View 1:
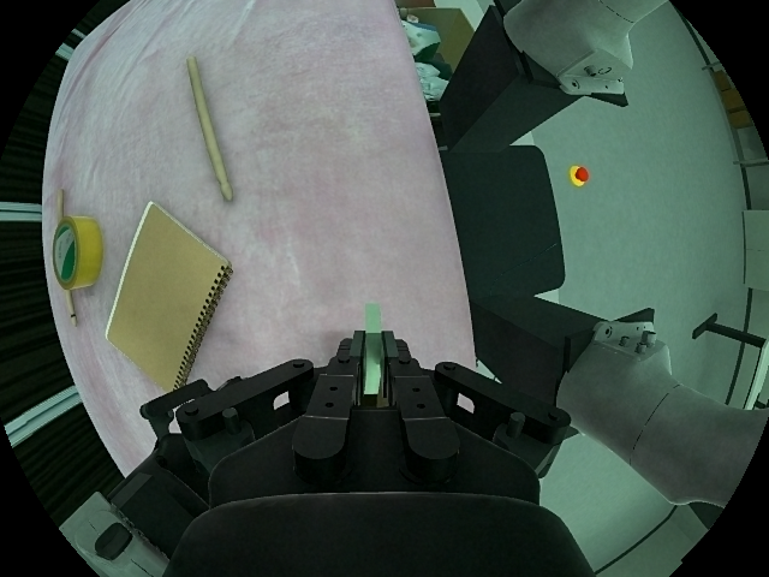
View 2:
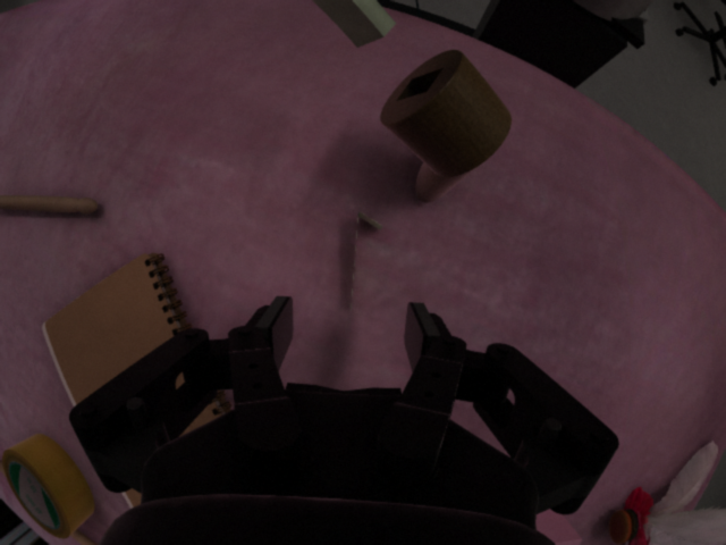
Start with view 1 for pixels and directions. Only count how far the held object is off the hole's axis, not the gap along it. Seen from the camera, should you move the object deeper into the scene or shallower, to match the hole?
Deeper
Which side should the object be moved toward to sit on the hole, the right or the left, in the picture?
left
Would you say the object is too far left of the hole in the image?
No
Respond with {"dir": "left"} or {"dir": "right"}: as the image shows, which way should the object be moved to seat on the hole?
{"dir": "left"}
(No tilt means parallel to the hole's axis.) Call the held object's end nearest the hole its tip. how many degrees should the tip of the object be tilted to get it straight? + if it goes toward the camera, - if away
+8°
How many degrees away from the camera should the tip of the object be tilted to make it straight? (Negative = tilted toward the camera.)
-8°
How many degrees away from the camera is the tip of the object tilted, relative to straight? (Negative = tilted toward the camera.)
8°
